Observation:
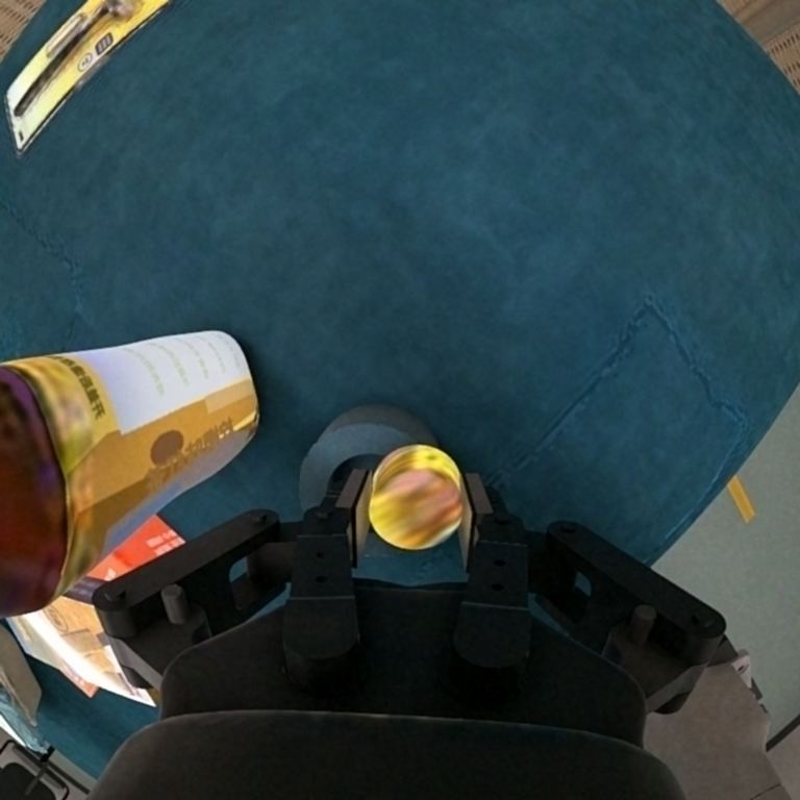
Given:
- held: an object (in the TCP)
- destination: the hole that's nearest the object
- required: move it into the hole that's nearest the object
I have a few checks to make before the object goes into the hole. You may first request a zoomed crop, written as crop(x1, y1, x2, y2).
crop(270, 310, 600, 640)
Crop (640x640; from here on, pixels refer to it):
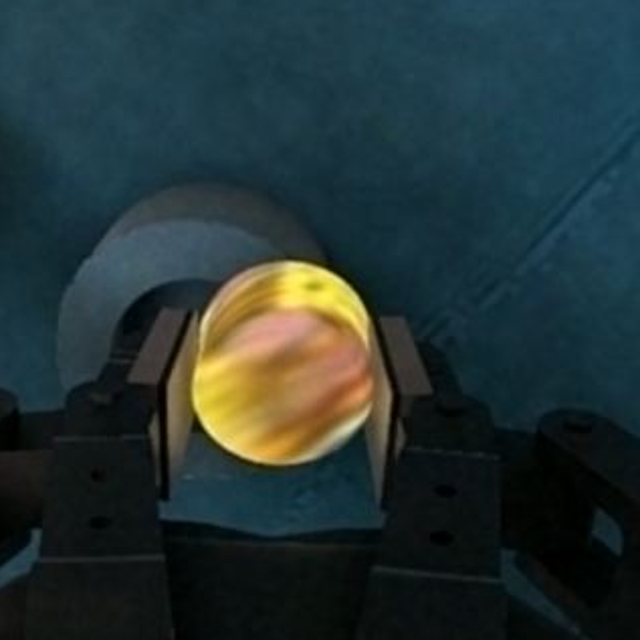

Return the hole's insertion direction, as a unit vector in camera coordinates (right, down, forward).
[0.05, -0.21, 0.98]

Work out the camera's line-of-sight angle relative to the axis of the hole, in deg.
26°

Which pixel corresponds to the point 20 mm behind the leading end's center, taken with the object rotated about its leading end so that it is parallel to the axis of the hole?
(282, 381)

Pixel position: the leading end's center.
(284, 337)

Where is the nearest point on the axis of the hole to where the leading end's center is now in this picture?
(186, 385)

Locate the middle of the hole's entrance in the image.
(194, 359)

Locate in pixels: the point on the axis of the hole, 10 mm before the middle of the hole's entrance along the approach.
(188, 379)

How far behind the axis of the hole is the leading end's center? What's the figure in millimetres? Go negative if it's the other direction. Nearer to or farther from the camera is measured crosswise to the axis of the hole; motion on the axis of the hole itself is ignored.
-14.8

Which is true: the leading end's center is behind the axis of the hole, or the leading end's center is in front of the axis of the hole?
in front

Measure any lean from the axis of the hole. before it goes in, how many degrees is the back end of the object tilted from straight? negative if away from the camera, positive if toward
-5°

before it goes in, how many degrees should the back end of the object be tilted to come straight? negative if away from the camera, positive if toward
+5°

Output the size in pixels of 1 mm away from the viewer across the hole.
3.9

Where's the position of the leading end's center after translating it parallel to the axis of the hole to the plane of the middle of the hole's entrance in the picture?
(285, 313)
